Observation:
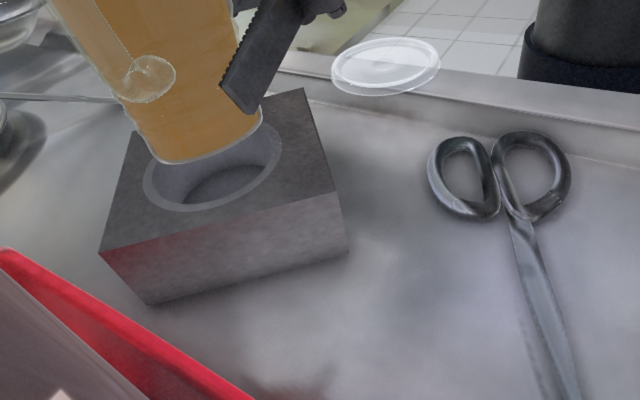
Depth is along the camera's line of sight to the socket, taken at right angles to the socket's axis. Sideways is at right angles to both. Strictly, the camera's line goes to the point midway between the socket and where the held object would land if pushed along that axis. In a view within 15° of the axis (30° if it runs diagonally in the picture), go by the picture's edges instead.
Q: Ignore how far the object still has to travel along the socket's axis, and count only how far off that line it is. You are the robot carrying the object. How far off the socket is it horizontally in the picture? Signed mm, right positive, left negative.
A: +4.2 mm
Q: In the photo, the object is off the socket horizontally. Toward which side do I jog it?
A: The left side
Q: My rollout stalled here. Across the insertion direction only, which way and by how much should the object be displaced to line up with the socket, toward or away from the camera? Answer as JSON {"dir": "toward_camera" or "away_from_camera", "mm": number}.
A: {"dir": "toward_camera", "mm": 7.7}
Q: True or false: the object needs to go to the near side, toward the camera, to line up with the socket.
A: True
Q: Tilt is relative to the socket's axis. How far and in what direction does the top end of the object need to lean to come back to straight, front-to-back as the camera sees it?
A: 13° toward the camera
